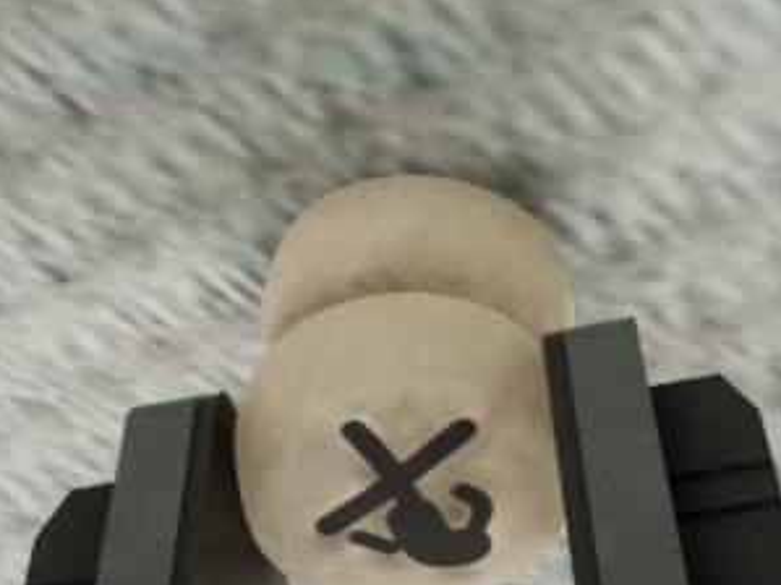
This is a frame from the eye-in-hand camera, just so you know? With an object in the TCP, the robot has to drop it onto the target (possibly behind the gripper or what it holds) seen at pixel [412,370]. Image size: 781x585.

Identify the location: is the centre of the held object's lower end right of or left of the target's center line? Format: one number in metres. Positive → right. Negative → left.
-0.0005
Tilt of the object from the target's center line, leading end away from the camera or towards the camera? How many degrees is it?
away, 8.1°
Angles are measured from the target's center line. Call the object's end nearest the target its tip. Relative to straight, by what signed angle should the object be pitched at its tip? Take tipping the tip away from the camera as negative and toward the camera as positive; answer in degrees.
+8.1°
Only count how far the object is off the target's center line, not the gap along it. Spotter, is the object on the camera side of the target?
Yes
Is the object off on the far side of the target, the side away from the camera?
No
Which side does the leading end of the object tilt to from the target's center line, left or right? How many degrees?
left, 6.8°
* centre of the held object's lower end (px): (402, 403)
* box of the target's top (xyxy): [266, 271, 559, 460]
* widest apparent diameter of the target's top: 295 px
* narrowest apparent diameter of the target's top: 188 px
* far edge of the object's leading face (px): (393, 512)
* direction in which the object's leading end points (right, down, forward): [-0.06, -0.71, 0.70]
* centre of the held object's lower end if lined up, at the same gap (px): (404, 451)
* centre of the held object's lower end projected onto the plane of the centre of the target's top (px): (411, 322)
